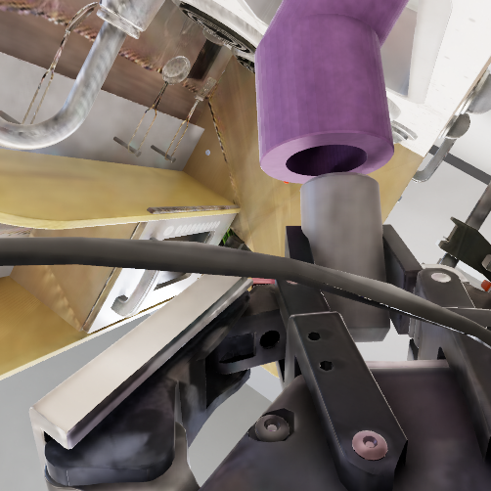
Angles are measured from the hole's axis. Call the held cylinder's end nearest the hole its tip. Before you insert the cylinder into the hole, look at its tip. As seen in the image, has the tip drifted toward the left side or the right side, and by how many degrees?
The right side, 2 degrees

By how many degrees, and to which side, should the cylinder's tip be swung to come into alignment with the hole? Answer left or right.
2 degrees, left

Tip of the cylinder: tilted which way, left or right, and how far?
2° to the right

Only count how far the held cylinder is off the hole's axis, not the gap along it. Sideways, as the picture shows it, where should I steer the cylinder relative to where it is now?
Further left

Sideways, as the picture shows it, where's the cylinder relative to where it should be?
Too far right

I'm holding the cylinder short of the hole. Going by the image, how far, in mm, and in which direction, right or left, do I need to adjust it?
3.6 mm, left

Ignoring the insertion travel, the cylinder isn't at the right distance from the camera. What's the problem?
It's too far from the camera.
